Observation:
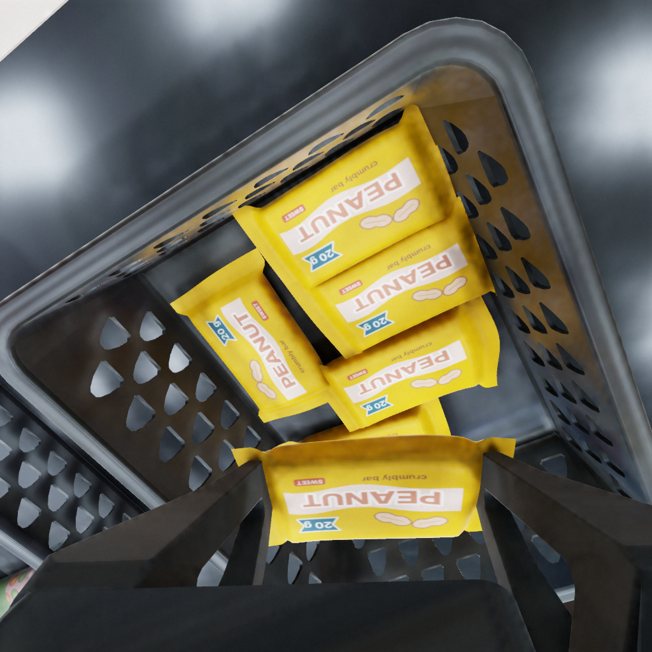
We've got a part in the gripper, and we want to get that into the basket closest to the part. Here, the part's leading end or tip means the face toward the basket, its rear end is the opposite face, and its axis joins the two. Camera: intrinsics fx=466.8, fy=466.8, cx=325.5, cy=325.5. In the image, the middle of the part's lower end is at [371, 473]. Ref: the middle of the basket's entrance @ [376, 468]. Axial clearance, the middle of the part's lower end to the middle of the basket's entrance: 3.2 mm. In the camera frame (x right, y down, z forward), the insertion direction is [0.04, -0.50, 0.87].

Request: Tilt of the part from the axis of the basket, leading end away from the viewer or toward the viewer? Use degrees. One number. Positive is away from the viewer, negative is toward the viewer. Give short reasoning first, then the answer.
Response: If it were straight, the part would be seen about 48° from end-on
It's seen about 47° from end-on
Its rear end leans 48 - 47 = 1° toward the viewer, so its leading end points away from the viewer
Final answer: 1
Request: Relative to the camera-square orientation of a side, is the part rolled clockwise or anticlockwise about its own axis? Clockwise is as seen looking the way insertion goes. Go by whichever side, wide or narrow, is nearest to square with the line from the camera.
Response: Anticlockwise
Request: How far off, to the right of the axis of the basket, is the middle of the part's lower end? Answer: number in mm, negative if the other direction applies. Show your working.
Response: Leading end at [371, 473], basket at [376, 468]
Gap along the axis ≈ 3.2 mm
Pushed straight in, it lands at [370, 465]
Its miss has a component of 5.3 px to the left
Scale that way ≈ 3.19 px/mm
Offset = 5.3 / 3.19 = 1.7 mm
Final answer: -1.7
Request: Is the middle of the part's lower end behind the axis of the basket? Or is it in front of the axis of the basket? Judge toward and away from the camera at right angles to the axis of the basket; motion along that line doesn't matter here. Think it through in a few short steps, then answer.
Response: Leading end at [371, 473], basket at [376, 468]
Gap along the axis ≈ 3.2 mm
Pushed straight in, it lands at [370, 465]
Its miss has a component of 2.4 px toward the viewer
Scale that way ≈ 2.28 px/mm
Offset = 2.4 / 2.28 = 1.1 mm
Final answer: In front
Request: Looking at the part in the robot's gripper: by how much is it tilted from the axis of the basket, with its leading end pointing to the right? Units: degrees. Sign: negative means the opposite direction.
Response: 1
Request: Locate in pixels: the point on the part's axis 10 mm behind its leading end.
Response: [372, 500]
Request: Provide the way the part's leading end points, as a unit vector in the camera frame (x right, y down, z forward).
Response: [0.06, -0.50, 0.87]
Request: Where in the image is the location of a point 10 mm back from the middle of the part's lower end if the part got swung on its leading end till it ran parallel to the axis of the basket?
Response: [373, 500]
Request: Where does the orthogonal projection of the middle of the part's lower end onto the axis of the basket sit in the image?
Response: [376, 475]
